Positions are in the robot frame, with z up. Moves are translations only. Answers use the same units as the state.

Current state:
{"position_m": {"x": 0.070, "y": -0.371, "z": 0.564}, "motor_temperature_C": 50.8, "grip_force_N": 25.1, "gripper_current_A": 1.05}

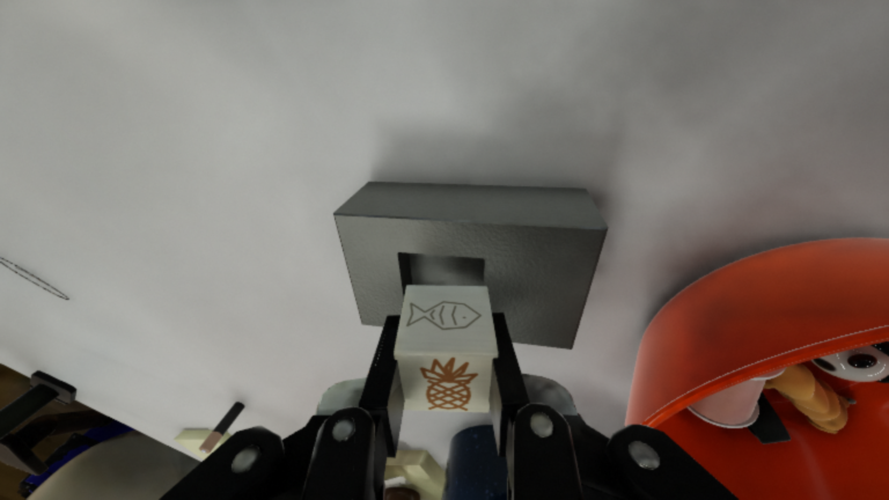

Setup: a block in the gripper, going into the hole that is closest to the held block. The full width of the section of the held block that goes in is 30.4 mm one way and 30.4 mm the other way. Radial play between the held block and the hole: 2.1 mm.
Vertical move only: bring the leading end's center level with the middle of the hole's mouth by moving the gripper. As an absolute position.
{"x": 0.070, "y": -0.371, "z": 0.555}

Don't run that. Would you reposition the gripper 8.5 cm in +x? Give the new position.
{"x": 0.155, "y": -0.371, "z": 0.564}
